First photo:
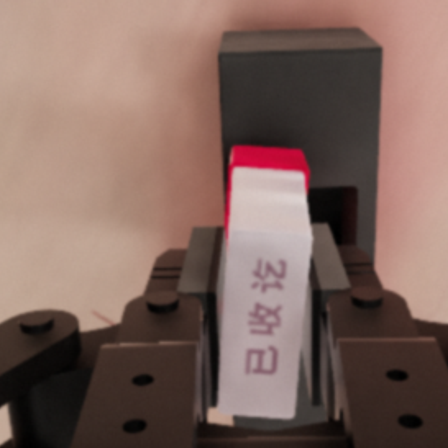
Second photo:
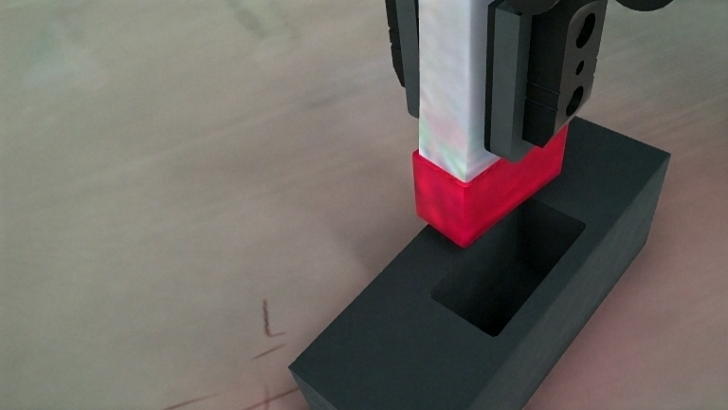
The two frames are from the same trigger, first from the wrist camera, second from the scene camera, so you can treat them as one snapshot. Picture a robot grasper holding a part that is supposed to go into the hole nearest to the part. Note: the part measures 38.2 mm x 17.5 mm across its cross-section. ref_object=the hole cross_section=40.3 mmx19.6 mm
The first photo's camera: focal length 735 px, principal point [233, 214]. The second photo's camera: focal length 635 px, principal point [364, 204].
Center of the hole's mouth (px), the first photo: [318, 260]
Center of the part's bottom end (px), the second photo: [489, 193]
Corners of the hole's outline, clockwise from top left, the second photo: [521, 192], [588, 225], [494, 339], [426, 295]
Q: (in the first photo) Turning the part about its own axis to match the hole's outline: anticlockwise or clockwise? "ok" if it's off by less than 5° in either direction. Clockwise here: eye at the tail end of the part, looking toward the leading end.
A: Anticlockwise
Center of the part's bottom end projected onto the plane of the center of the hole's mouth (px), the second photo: [489, 201]
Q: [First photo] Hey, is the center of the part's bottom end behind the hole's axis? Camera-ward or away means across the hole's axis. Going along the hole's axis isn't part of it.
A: No
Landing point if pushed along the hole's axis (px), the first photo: [260, 216]
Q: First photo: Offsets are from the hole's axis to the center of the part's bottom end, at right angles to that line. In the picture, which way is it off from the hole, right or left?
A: left
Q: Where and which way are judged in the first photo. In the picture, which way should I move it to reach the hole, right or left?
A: right
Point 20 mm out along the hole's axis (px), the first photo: [325, 295]
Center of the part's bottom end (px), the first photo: [260, 221]
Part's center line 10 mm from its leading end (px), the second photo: [491, 164]
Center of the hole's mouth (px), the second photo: [509, 259]
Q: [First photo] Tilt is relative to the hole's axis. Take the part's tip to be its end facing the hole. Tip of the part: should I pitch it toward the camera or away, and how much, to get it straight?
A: Toward, 5°
